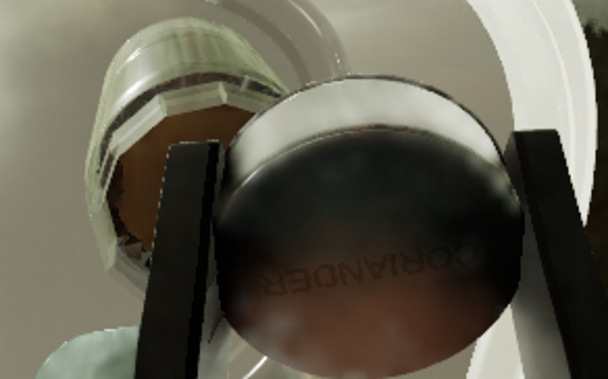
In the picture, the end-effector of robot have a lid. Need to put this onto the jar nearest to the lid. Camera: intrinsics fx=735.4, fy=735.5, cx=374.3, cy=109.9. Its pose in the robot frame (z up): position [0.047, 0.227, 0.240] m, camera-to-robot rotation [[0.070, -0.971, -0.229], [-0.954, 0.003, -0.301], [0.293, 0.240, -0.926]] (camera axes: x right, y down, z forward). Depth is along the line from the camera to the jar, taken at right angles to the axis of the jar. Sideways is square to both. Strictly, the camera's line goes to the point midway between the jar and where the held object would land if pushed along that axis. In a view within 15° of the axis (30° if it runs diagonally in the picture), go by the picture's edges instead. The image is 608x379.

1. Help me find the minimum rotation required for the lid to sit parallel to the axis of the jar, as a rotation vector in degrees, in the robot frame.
[12, 14, 0]
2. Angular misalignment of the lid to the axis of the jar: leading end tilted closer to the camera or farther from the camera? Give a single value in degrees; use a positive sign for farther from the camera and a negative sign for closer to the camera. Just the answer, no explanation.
-7
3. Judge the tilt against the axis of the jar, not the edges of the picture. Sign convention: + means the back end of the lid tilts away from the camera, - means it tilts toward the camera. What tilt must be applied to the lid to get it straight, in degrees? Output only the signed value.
-7
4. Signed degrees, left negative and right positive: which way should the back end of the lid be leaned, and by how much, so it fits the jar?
+17°
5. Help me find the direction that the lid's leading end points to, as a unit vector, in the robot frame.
[0.24, -0.20, -0.95]
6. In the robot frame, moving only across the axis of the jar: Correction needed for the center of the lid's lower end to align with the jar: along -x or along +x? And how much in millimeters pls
-x, 4 mm
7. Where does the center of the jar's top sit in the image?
(219, 212)
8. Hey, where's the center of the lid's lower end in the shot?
(362, 205)
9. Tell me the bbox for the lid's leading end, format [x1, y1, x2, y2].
[212, 71, 508, 317]
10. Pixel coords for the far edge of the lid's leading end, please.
(413, 307)
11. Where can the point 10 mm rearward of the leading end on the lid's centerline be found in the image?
(366, 246)
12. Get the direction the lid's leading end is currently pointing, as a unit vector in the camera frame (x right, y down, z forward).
[-0.07, -0.46, 0.89]
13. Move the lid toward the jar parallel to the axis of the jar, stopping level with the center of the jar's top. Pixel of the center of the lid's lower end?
(346, 184)
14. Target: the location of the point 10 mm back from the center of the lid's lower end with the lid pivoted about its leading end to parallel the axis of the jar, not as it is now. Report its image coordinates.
(382, 231)
